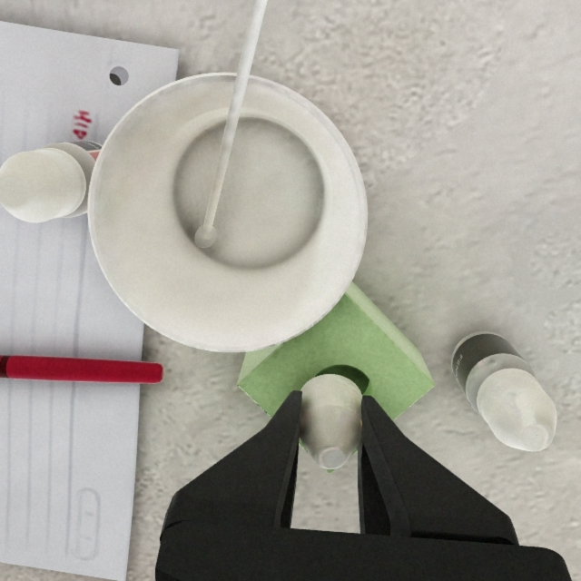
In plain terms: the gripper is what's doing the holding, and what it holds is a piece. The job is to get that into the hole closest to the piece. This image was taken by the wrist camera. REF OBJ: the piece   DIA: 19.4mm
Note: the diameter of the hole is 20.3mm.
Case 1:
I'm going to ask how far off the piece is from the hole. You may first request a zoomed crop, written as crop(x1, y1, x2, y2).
crop(260, 330, 400, 470)
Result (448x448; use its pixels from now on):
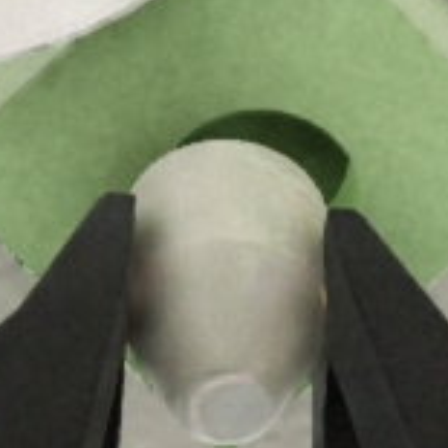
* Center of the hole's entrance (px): (258, 208)
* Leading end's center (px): (225, 221)
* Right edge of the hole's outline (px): (363, 200)
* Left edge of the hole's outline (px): (154, 216)
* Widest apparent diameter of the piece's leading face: 203 px
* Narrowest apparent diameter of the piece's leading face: 165 px
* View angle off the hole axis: 23°
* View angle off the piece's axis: 37°
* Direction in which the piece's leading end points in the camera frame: [0.05, -0.46, 0.89]
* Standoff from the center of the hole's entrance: 4 mm
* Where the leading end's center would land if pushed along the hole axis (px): (224, 206)

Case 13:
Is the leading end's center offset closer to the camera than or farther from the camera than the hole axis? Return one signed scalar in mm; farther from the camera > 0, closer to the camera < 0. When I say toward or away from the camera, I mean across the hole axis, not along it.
0

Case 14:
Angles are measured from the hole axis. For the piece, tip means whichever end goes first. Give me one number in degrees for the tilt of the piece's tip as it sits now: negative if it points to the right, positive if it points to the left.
-2°

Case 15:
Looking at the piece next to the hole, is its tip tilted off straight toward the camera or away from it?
Its tip is tilted off toward the camera.

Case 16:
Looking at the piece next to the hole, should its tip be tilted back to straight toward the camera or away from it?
Its tip should be tilted back away from the camera.
